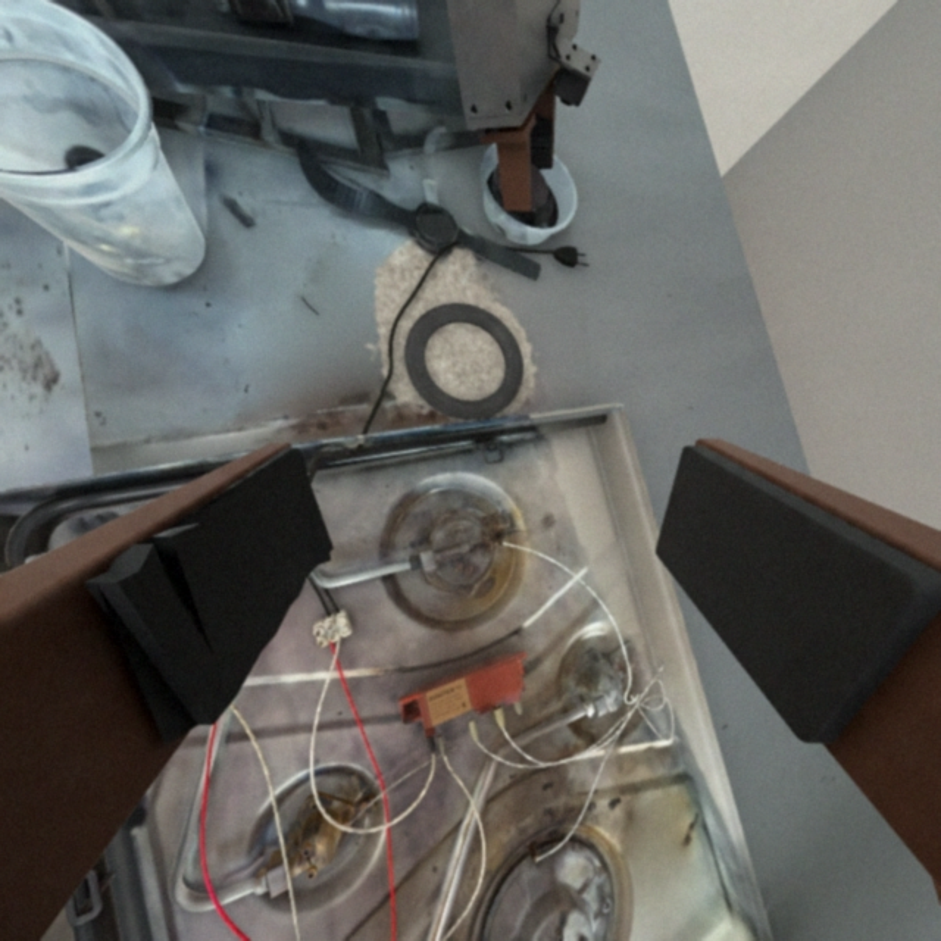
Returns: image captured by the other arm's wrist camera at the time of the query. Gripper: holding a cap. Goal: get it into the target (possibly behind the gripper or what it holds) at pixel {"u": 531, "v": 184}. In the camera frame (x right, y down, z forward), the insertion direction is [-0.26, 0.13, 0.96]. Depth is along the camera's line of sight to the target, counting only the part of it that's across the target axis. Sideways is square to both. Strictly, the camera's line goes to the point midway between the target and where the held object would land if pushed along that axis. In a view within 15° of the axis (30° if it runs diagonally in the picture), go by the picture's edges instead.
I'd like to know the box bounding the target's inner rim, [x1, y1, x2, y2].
[485, 140, 573, 228]
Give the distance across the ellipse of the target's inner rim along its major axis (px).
101 px
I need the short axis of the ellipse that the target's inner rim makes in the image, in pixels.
73 px
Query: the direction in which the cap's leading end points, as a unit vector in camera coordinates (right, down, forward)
[-0.28, 0.19, 0.94]
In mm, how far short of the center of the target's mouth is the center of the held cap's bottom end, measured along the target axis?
12.7 mm
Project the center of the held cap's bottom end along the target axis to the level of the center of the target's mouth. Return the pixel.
(515, 197)
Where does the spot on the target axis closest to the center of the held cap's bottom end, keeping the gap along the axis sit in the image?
(536, 172)
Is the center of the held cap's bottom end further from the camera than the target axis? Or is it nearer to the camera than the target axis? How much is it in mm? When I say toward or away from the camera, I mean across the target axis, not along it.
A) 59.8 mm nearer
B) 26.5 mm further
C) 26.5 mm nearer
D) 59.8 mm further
C
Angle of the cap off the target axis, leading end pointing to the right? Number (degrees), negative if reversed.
0
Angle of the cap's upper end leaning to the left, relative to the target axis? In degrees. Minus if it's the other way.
0
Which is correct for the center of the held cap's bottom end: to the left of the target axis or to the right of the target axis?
Left
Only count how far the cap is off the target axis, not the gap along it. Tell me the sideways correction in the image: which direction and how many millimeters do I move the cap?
Right, 9.3 mm
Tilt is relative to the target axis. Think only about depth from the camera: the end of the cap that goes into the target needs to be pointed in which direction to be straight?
Away from the camera
